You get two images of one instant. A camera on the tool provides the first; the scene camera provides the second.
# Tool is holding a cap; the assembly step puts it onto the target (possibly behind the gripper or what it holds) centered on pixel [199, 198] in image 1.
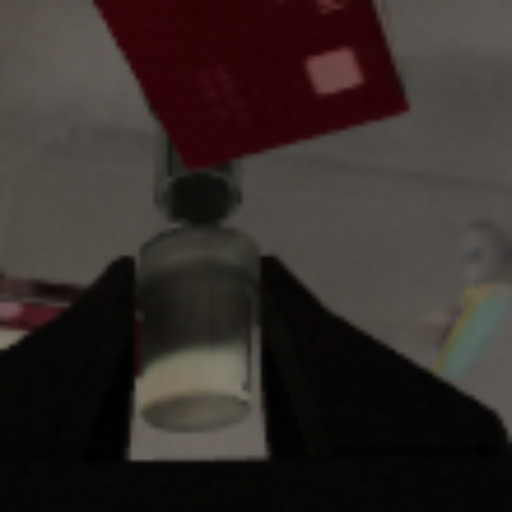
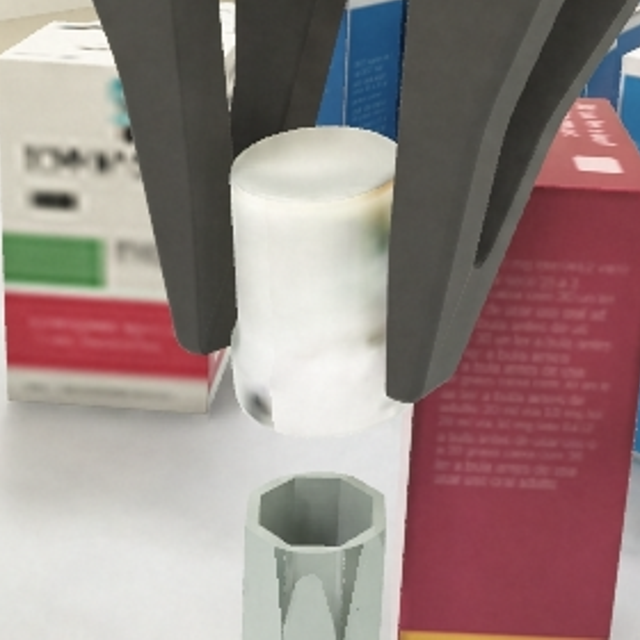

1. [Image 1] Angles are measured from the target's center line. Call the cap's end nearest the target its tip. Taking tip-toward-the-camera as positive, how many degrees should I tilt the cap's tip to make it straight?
-11 degrees
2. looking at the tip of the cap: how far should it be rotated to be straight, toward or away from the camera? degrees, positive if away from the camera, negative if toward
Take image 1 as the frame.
+11°
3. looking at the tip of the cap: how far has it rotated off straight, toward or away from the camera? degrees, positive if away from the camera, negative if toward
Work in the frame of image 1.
-11°
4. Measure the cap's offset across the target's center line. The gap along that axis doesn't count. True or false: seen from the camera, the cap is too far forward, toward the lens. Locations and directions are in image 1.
True
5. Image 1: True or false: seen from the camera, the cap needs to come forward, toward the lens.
False
